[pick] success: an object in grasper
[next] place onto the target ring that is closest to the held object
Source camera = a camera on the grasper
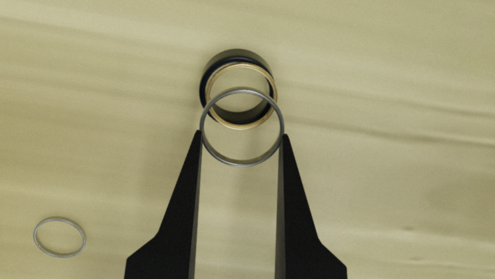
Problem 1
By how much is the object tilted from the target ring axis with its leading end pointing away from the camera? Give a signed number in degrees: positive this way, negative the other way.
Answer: +5
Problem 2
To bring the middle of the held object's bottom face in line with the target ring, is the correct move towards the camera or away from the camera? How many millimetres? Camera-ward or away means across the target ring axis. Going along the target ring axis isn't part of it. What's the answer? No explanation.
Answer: Away, 3 mm
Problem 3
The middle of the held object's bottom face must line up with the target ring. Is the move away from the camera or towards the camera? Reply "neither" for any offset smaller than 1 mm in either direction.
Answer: Away
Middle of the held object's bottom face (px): (241, 125)
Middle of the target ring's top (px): (241, 98)
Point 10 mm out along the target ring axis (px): (242, 113)
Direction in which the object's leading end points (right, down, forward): [-0.01, -0.42, 0.91]
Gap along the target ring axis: 23 mm
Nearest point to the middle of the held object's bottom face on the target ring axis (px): (243, 135)
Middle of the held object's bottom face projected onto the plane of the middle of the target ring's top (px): (240, 89)
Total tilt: 5°
